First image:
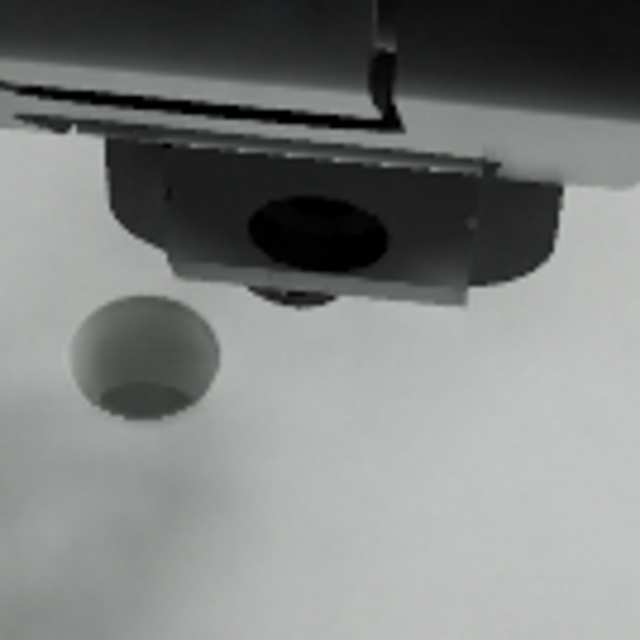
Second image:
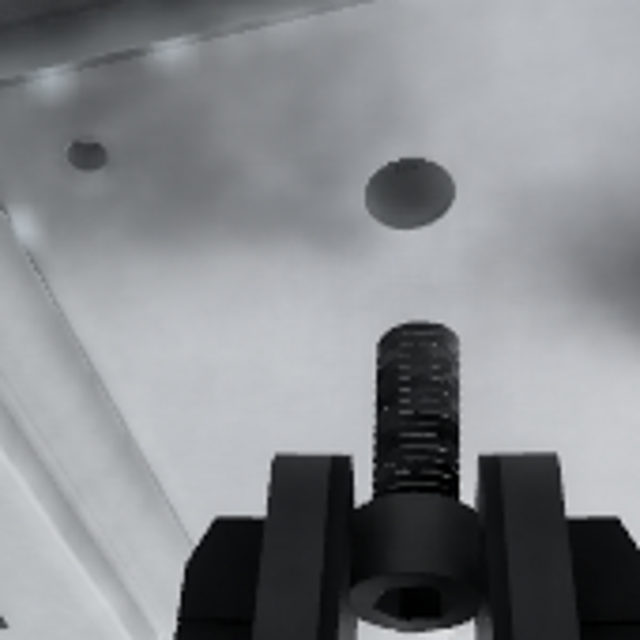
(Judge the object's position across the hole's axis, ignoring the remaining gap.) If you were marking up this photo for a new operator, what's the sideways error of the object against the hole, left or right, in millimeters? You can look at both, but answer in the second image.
Left, 1 mm
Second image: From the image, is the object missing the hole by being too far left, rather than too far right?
Yes
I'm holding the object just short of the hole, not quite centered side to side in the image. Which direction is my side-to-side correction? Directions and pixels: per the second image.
Rightward.
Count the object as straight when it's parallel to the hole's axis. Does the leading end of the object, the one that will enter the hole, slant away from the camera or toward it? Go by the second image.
toward
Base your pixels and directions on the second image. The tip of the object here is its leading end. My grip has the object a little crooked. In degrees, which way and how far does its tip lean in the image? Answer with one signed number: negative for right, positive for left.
-7°
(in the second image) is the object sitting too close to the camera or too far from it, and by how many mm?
too far from the camera, 9 mm
